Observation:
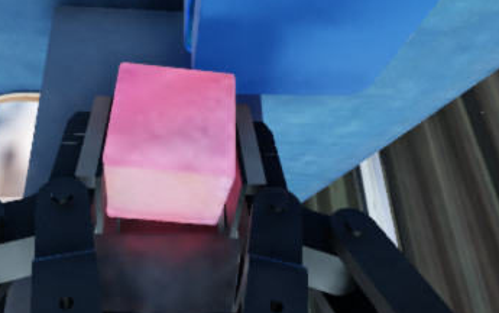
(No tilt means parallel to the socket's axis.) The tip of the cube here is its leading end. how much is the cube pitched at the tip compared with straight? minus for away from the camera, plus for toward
+8°
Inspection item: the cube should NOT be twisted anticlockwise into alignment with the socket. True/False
False
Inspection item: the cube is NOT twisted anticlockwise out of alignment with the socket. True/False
True
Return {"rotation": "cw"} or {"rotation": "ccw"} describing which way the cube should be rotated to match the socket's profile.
{"rotation": "ccw"}
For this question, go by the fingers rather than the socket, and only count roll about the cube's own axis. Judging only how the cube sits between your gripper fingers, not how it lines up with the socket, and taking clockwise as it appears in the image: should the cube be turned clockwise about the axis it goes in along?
No
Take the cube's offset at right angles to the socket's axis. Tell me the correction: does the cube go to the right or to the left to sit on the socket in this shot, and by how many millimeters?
To the right, 2.2 millimeters
